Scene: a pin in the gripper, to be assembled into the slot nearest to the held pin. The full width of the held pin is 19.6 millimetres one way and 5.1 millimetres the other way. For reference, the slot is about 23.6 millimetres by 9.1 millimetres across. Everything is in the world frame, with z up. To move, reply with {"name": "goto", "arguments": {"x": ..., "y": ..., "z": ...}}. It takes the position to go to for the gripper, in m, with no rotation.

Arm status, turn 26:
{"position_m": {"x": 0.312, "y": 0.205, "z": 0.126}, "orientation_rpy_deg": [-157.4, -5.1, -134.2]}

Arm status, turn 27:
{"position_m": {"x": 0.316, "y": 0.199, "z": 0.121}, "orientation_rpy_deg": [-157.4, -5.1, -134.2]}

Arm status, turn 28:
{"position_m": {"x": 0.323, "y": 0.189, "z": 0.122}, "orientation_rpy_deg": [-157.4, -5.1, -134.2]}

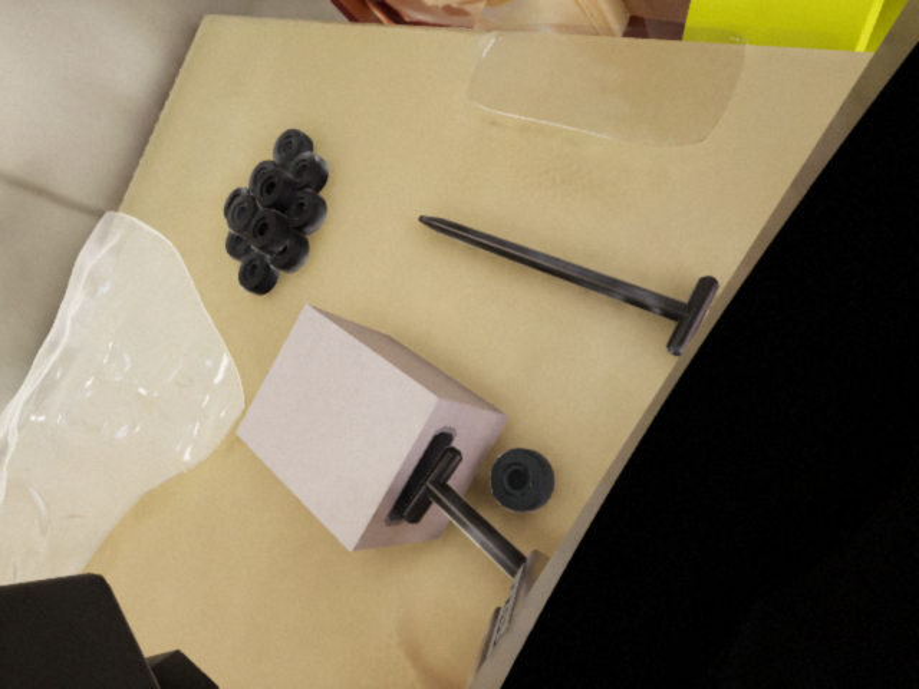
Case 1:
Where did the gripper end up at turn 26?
{"x": 0.312, "y": 0.205, "z": 0.126}
